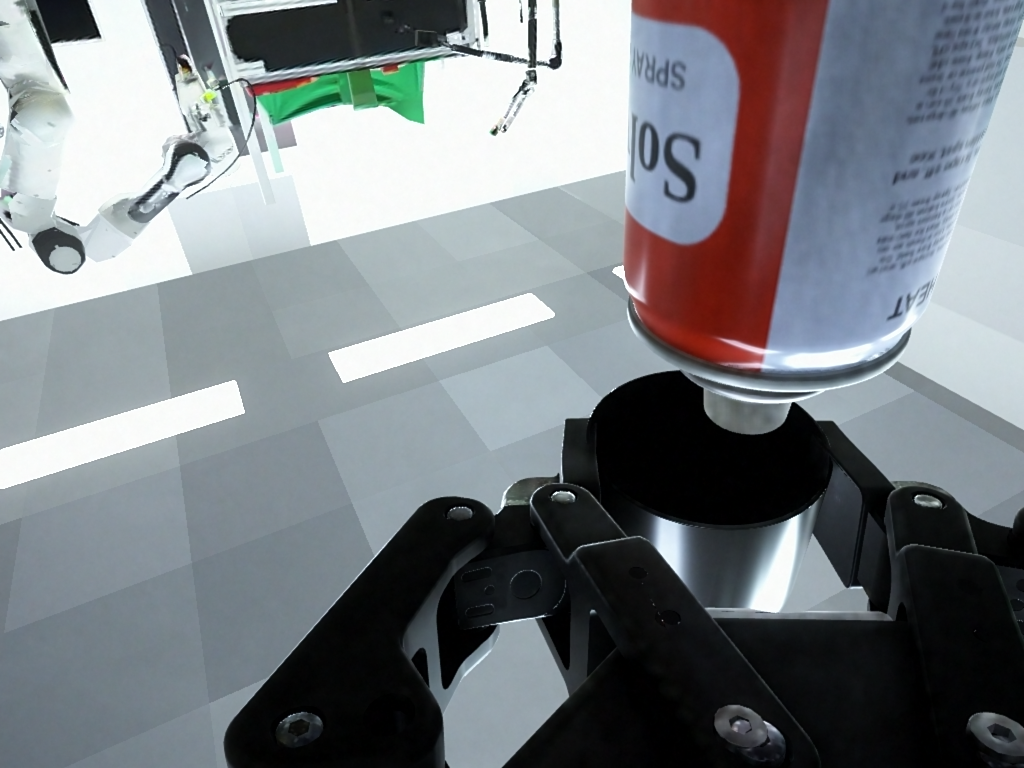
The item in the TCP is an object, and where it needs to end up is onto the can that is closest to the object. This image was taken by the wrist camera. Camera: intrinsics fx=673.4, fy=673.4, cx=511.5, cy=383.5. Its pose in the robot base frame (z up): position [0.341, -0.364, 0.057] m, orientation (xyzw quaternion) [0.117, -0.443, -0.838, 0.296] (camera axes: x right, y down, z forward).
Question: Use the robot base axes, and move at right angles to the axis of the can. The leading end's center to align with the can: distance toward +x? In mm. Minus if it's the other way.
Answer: -4.1

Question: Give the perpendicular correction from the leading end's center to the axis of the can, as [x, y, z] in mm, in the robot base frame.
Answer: [-4.1, -6.0, 0.0]

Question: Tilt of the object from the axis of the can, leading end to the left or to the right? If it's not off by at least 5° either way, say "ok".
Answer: ok

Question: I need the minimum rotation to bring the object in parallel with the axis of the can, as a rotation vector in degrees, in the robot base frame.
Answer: [1, 0, 0]

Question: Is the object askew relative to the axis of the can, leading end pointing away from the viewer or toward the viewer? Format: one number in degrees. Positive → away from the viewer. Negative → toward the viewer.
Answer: 0
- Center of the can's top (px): (744, 411)
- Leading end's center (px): (704, 437)
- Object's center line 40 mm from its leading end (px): (686, 555)
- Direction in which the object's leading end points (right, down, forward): [-0.05, -0.80, -0.59]
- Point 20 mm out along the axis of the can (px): (732, 480)
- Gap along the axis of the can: 8.8 mm
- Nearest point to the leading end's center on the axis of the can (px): (739, 442)
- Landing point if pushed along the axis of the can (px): (709, 406)
